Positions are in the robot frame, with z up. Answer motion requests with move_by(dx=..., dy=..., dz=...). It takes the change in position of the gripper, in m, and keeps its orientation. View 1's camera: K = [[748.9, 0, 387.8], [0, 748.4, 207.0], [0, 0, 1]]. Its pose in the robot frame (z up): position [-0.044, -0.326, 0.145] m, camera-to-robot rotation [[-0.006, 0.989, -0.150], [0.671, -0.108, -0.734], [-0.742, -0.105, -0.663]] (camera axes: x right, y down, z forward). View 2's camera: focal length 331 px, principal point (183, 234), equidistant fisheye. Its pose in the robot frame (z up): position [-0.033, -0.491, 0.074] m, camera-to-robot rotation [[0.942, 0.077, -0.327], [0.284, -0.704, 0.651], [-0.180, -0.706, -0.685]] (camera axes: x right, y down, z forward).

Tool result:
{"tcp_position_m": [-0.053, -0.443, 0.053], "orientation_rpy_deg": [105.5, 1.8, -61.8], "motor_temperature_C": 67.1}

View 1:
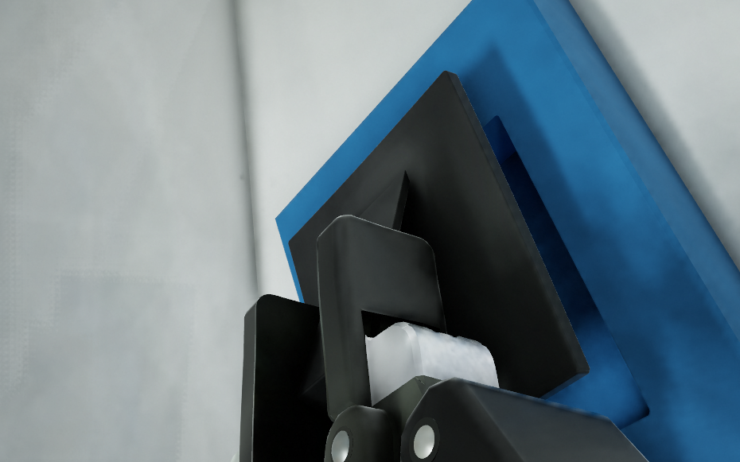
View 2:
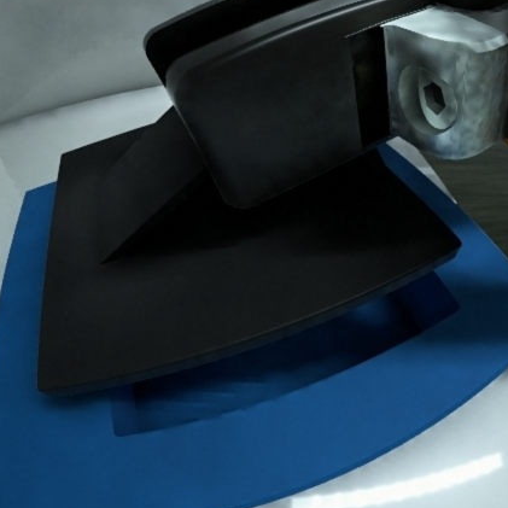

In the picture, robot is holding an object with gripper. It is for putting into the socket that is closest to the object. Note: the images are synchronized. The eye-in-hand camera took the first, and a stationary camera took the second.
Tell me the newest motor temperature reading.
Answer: 67.1 C
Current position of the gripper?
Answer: [-0.053, -0.443, 0.053]
